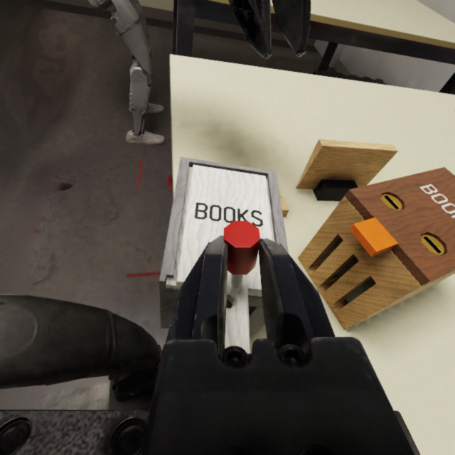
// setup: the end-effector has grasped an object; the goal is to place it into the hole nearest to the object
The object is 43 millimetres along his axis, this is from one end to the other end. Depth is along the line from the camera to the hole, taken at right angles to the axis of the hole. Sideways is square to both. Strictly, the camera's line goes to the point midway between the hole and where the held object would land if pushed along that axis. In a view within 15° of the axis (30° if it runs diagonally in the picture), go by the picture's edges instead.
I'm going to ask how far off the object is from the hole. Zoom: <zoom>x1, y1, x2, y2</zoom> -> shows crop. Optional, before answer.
<zoom>190, 240, 290, 340</zoom>
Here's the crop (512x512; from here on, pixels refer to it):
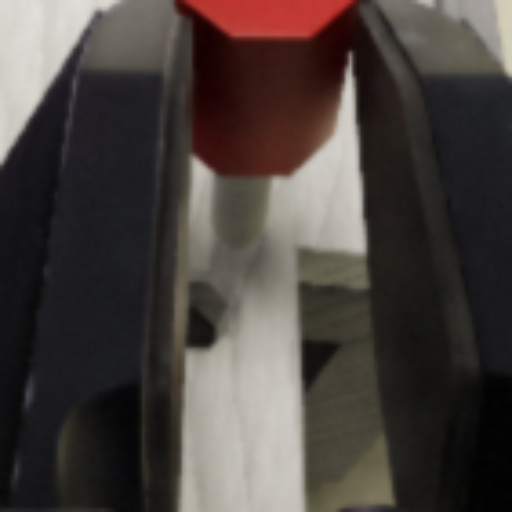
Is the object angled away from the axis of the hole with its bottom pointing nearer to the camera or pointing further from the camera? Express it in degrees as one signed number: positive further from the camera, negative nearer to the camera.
-1
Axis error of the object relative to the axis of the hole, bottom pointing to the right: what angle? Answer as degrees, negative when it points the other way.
10
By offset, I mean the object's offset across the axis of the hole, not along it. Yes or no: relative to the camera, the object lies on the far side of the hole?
Yes
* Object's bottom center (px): (235, 239)
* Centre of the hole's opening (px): (196, 310)
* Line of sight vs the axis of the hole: 25 deg
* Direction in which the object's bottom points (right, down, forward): [-0.03, 0.68, 0.73]
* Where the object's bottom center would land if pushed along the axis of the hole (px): (229, 252)
